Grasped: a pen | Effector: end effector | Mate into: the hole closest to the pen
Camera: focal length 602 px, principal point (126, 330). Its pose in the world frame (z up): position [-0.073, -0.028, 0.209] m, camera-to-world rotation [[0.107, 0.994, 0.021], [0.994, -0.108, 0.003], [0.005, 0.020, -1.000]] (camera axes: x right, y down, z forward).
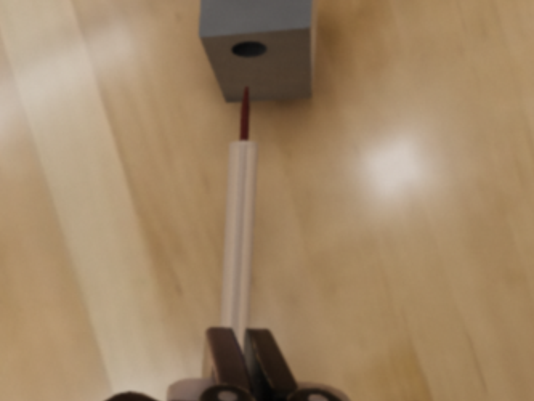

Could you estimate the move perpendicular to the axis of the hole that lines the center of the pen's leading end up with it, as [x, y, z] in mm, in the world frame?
[0.0, -0.2, 1.6]
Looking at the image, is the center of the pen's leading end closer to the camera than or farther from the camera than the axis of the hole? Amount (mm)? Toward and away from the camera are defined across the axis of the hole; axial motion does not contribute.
farther, 1.6 mm
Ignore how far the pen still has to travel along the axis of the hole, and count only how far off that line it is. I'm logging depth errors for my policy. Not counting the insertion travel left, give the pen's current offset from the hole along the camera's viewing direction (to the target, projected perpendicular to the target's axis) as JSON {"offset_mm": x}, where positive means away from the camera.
{"offset_mm": 1.6}
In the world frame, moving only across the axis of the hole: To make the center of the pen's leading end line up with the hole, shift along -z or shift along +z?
+z
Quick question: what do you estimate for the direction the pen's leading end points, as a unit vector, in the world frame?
[-0.99, 0.15, 0.00]
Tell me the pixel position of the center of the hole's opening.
(249, 49)
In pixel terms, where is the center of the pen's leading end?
(246, 87)
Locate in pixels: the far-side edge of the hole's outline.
(248, 57)
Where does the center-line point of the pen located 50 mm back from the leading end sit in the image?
(237, 266)
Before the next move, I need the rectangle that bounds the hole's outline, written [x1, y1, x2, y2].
[231, 41, 266, 57]
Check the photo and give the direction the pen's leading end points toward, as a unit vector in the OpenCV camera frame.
[0.05, -1.00, -0.02]
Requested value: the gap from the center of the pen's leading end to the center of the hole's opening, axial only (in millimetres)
9.7 mm
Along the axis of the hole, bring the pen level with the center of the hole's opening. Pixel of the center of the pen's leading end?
(248, 52)
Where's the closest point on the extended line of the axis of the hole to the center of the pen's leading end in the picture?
(247, 84)
